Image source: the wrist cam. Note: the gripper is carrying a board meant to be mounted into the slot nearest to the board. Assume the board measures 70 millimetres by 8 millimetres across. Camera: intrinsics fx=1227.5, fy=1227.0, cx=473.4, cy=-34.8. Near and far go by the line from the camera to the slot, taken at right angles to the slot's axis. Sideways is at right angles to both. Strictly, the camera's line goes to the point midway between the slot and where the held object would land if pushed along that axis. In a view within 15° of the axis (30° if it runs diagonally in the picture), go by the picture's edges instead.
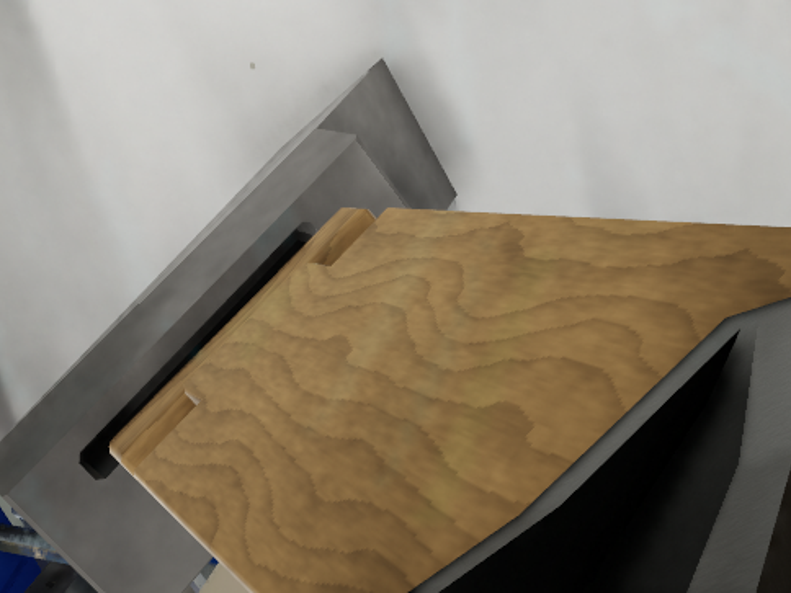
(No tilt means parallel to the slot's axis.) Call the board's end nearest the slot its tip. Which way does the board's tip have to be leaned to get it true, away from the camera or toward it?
Toward
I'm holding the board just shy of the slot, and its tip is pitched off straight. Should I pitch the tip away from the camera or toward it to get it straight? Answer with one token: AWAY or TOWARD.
TOWARD
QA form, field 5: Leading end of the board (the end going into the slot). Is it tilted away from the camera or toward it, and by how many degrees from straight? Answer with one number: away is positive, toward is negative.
11°
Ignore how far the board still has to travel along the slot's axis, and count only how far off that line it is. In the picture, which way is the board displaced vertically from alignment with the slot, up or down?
Up
